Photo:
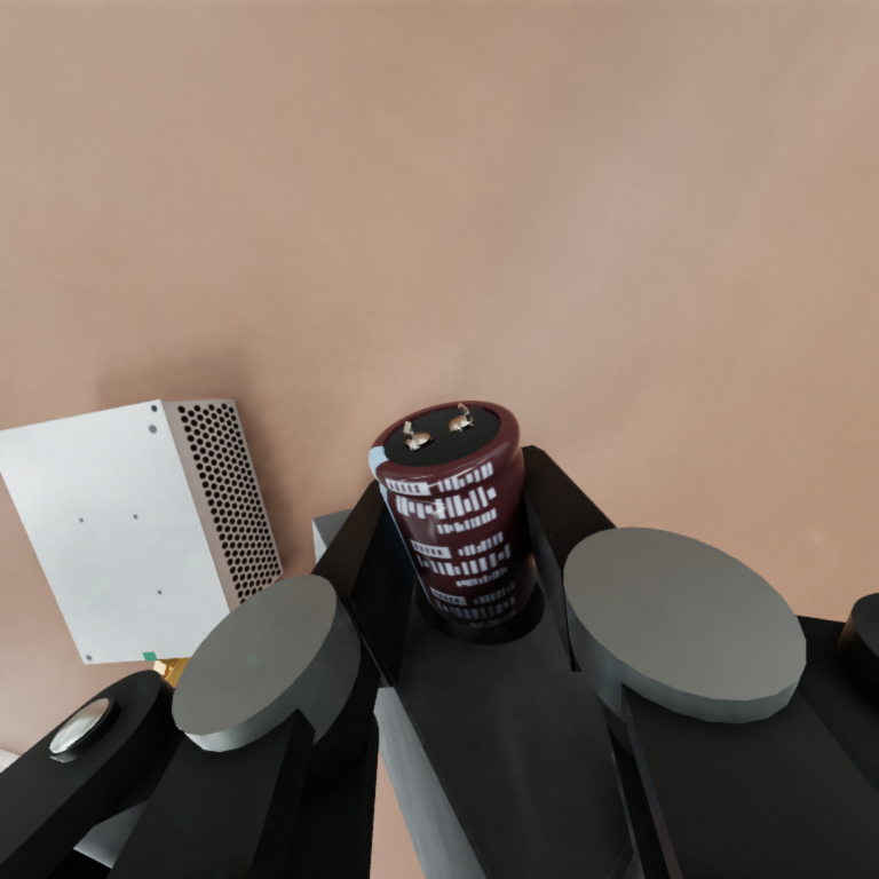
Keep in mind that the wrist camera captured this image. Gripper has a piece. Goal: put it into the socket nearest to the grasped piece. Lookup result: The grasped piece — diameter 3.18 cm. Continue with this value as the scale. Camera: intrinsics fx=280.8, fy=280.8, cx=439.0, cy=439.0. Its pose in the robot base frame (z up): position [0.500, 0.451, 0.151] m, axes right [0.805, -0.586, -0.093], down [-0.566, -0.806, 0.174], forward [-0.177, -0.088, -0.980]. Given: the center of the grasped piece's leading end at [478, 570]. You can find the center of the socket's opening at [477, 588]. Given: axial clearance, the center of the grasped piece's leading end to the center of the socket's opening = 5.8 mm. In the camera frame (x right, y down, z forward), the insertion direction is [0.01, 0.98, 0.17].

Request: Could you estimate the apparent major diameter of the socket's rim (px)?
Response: 131 px
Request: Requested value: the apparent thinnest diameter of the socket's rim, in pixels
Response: 91 px
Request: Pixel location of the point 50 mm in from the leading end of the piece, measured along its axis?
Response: [435, 414]
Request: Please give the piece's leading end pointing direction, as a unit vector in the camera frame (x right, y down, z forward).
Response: [0.24, 0.85, 0.47]
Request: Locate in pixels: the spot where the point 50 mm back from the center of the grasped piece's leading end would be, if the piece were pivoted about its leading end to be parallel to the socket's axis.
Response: [480, 393]
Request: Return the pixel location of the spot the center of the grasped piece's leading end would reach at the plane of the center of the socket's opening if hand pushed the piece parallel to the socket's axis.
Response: [477, 588]
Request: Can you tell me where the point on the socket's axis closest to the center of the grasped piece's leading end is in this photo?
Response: [477, 570]
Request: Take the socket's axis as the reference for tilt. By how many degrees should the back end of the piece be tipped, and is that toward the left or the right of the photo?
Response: 10°, toward the right.
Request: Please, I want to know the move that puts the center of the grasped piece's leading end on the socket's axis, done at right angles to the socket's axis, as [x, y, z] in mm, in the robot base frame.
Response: [-0.1, 0.0, 0.2]
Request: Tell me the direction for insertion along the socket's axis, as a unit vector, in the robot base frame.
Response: [-0.58, -0.81, 0.00]
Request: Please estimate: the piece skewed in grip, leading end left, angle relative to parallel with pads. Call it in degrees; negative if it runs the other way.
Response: 0
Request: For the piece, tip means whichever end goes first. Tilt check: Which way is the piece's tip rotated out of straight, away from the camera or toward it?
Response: The tip is rotated 20° away from the camera.
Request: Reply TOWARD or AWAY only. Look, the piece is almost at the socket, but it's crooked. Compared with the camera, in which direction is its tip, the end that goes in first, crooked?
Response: AWAY
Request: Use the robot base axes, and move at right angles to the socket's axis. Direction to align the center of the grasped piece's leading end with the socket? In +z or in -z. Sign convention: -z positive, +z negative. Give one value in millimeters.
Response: 0
